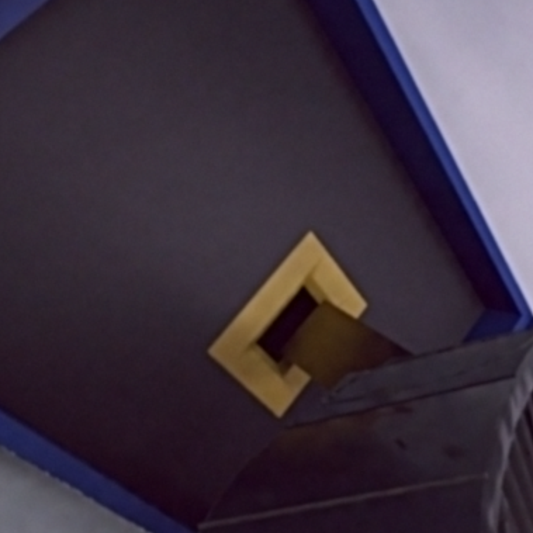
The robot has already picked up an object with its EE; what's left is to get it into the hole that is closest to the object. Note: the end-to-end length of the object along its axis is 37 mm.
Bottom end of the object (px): (310, 332)
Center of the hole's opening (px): (295, 326)
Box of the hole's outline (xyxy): [252, 277, 334, 374]
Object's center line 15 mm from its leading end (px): (357, 365)
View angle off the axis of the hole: 36 degrees
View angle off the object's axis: 34 degrees
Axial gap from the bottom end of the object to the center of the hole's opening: 1.4 mm
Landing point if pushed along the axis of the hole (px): (305, 331)
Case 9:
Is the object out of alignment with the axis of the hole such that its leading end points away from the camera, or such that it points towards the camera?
Away
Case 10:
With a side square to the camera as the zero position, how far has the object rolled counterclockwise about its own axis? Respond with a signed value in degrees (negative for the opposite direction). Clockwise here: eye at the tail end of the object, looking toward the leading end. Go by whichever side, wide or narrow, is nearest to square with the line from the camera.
-6
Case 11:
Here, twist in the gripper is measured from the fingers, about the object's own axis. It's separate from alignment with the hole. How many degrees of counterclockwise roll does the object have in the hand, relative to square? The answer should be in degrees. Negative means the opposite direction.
8
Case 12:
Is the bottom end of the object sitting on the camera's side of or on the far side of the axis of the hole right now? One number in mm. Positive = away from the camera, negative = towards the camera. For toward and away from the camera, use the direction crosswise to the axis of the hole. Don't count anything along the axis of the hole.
2.1
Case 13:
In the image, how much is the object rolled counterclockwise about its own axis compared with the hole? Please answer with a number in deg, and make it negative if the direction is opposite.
6
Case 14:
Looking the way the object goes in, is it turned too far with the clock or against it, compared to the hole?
Against it
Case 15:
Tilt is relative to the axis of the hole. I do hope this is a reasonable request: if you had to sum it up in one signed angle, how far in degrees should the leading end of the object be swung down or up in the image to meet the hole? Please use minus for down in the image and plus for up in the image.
-11°
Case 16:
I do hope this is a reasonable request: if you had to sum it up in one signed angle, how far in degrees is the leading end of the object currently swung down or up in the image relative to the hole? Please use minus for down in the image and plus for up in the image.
+11°
